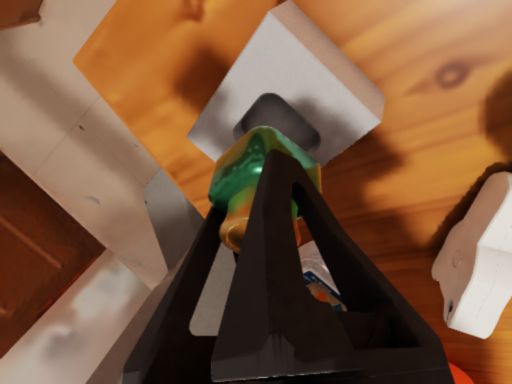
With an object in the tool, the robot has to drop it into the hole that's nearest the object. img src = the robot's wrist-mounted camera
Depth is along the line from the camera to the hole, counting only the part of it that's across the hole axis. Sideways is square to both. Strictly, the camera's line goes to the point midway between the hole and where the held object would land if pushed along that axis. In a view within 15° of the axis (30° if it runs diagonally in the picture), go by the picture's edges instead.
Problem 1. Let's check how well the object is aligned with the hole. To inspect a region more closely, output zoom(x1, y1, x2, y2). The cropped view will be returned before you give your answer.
zoom(170, 0, 420, 250)
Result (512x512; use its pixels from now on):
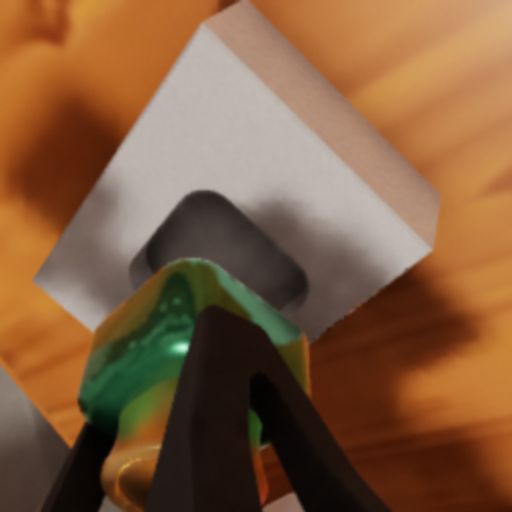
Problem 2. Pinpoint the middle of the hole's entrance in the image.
[214, 282]
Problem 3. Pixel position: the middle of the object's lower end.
[198, 337]
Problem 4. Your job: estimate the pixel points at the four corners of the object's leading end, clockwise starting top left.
[81, 336], [190, 239], [320, 338], [204, 410]
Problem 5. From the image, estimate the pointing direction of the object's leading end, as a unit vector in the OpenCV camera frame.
[0.10, -0.78, 0.62]
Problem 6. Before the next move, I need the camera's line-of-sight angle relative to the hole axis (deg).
34°
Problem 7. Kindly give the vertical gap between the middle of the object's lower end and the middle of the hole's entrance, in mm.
29.5 mm
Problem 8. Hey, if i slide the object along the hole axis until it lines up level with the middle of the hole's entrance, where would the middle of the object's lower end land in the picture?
[235, 277]
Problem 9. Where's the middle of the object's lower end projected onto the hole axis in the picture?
[174, 342]
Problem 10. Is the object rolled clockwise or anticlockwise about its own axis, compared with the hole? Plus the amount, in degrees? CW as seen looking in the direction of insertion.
Clockwise, 6°
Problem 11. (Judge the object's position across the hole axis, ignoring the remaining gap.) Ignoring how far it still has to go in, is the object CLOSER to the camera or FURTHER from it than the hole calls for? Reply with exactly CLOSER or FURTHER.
CLOSER
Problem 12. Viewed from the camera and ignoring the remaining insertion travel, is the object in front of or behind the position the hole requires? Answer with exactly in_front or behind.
in_front
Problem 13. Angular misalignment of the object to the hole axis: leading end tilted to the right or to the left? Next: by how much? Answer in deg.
Left, 18°
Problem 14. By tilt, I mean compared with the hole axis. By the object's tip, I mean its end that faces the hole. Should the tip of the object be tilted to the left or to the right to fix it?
The tip should be tilted to the right.
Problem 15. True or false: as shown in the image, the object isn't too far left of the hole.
True
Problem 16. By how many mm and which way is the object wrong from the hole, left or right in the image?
4.0 mm right
